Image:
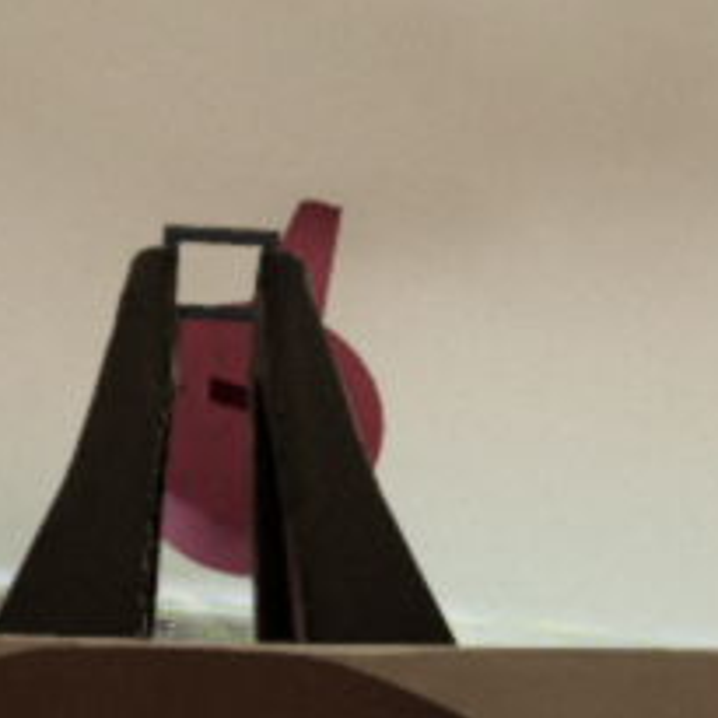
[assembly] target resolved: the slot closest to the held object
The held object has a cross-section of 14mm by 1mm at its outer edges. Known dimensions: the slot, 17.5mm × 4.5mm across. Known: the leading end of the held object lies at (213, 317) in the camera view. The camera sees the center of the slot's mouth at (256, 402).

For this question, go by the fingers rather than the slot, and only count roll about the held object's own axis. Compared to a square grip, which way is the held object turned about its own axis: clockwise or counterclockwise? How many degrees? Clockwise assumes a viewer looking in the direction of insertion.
1 deg clockwise
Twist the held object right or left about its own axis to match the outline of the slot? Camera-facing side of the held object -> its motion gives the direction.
left
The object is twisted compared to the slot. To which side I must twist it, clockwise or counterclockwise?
Clockwise
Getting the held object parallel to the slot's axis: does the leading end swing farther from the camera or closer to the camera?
closer
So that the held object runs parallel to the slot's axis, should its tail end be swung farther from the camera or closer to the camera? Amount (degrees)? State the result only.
6 deg farther
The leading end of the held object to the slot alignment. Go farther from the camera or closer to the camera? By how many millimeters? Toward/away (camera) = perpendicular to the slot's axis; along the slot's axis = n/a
11.2 mm farther
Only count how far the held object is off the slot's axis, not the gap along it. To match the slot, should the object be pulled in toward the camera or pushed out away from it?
Pushed out
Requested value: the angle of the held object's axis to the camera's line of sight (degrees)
32
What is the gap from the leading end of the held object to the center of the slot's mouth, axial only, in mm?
35.0
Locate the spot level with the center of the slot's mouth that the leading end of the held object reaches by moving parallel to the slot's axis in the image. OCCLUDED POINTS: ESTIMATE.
(199, 456)
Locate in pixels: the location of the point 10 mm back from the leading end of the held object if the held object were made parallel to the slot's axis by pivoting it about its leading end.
(218, 268)
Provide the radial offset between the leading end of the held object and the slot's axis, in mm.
13.7
